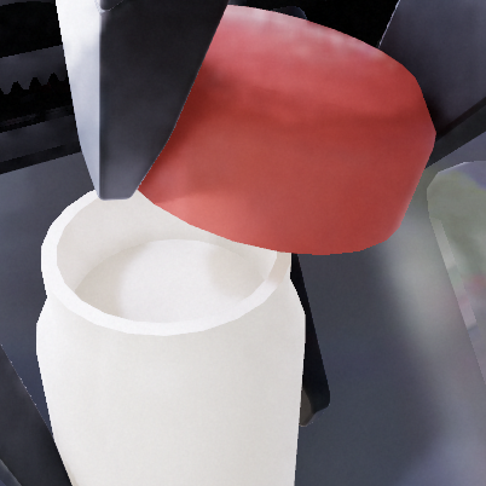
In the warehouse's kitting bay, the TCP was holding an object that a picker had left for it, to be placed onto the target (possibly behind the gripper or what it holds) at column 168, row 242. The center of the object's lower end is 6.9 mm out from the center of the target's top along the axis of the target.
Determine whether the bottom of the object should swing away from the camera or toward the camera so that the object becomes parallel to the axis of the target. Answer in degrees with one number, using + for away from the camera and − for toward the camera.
+6.3
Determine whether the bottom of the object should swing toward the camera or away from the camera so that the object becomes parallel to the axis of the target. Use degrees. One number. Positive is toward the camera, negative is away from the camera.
-6.3
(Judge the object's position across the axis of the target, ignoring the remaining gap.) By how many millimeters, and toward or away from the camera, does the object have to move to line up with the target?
8.3 mm toward the camera.
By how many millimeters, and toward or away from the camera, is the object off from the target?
8.3 mm away from the camera.
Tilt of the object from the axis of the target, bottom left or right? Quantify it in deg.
12.9° left
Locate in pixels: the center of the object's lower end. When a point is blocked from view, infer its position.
(260, 165)
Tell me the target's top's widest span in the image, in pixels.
251
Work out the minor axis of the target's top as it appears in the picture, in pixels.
162
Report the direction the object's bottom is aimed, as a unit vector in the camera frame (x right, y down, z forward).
[-0.24, 0.83, 0.51]
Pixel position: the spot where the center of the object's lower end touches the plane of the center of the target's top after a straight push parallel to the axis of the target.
(258, 205)
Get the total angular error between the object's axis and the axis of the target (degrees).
14.3
